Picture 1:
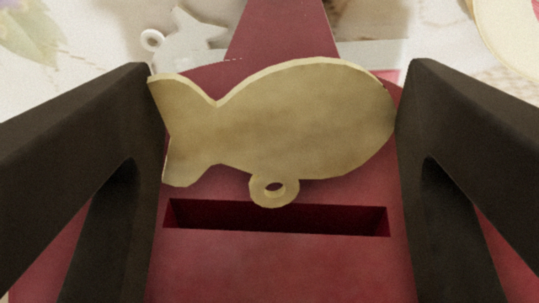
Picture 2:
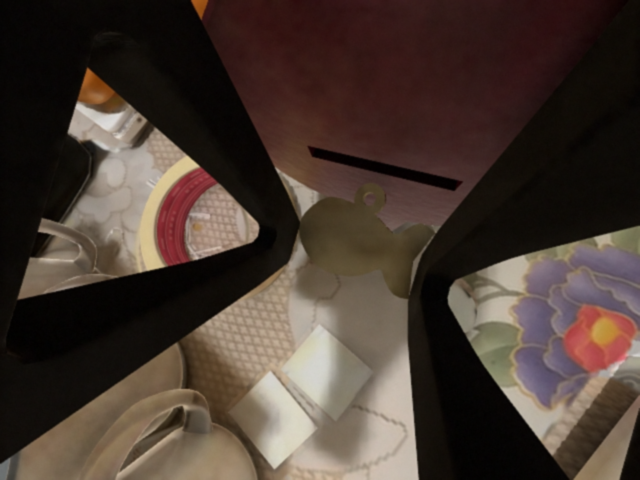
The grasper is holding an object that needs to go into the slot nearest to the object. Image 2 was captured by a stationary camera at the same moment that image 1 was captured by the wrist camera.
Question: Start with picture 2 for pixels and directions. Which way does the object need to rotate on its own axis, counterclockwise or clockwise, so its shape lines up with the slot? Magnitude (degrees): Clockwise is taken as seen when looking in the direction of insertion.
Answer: 11° clockwise

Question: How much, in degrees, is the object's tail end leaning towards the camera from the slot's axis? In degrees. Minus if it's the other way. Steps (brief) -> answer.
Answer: If it were straight, the object would be seen about 68° from end-on
It's seen about 82° from end-on
Its tail end leans 82 - 68 = 14° away from the camera, so its leading end points towards the camera
Answer: -14

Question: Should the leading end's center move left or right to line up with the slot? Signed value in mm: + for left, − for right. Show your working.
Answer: Leading end at (374, 184), slot at (378, 167)
Gap along the axis ≈ 5.4 mm
Pushed straight in, it lands at (380, 167)
Its miss has a component of 1.9 px right
Scale that way ≈ 3.37 px/mm
Offset = 1.9 / 3.37 = 0.6 mm
Answer: 0.6

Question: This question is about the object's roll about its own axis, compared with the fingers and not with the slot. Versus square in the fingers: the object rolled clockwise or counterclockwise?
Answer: counterclockwise
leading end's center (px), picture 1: (273, 204)
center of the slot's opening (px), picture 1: (276, 217)
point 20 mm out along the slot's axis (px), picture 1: (278, 157)
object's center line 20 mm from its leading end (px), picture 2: (354, 247)
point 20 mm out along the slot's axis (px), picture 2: (357, 229)
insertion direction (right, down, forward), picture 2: [0.34, -0.94, 0.09]
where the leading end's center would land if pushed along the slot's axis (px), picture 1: (273, 218)

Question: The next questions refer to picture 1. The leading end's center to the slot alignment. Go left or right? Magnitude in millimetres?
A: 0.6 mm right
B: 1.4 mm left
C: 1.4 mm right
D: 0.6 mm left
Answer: A
